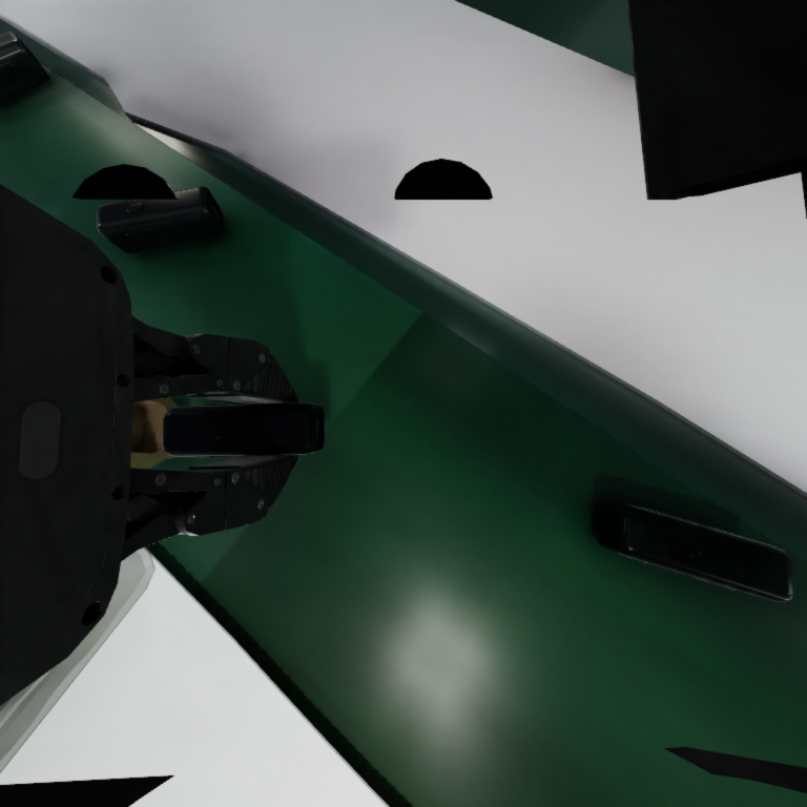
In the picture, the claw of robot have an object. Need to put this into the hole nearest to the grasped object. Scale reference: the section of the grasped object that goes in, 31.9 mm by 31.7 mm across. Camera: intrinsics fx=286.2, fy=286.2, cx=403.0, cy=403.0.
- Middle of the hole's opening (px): (142, 425)
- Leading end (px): (180, 431)
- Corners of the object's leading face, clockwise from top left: (161, 409), (197, 411), (196, 450), (159, 454)
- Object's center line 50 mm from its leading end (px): (251, 429)
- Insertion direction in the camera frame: [-1.00, 0.02, 0.02]
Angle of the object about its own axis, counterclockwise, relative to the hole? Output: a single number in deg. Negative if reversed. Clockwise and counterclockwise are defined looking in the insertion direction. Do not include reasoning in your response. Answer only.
10
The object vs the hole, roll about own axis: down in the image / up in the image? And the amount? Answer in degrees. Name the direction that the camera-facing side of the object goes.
Down, 10°
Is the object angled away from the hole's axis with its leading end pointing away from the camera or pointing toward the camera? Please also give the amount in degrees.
Away, 4°
